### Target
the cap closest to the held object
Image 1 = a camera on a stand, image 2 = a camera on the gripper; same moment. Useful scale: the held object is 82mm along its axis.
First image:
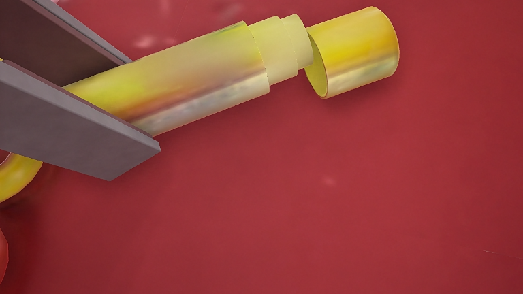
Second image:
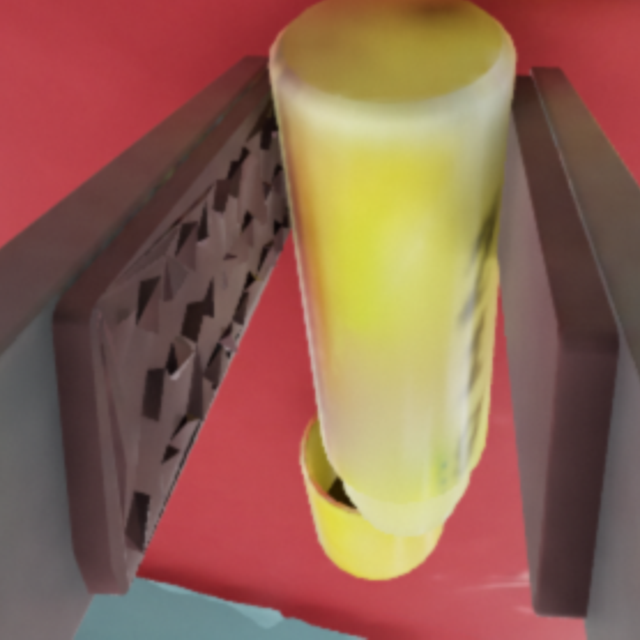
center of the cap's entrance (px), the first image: (312, 64)
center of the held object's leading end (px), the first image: (302, 39)
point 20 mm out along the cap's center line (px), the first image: (256, 83)
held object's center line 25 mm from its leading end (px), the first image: (230, 66)
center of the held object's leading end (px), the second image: (406, 483)
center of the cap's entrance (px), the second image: (373, 446)
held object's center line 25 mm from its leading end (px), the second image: (403, 389)
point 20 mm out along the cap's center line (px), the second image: (366, 381)
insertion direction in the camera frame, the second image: [0.00, 0.74, 0.67]
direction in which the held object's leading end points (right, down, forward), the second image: [0.00, 0.78, 0.62]
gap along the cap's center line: 1.3 mm
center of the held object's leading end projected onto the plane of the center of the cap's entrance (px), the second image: (406, 487)
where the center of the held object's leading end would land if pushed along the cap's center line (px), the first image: (306, 38)

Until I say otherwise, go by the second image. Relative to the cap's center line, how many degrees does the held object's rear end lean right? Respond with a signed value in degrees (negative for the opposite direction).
1

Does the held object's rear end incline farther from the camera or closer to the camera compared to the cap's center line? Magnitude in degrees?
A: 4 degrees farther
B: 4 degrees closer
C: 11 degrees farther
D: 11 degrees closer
A

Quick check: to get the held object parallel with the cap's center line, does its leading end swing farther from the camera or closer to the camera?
farther

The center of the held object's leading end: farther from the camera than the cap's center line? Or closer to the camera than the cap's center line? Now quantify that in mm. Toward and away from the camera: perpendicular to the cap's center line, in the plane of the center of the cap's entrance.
7.4 mm closer

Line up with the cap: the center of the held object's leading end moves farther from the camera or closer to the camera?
farther

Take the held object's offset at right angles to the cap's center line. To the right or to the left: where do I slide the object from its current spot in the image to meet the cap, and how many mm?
To the left, 4.9 mm

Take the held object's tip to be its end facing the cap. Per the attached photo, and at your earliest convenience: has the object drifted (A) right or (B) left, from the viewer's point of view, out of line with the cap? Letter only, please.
A

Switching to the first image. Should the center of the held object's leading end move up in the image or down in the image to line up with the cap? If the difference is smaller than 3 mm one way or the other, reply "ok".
down

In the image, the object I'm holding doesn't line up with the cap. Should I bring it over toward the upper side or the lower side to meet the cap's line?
lower

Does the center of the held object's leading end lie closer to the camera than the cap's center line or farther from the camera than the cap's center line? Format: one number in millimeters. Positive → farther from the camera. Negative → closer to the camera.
-2.0

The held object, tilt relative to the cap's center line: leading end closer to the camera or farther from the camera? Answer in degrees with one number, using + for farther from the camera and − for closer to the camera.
-3

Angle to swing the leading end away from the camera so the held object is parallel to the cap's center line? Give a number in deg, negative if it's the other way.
3
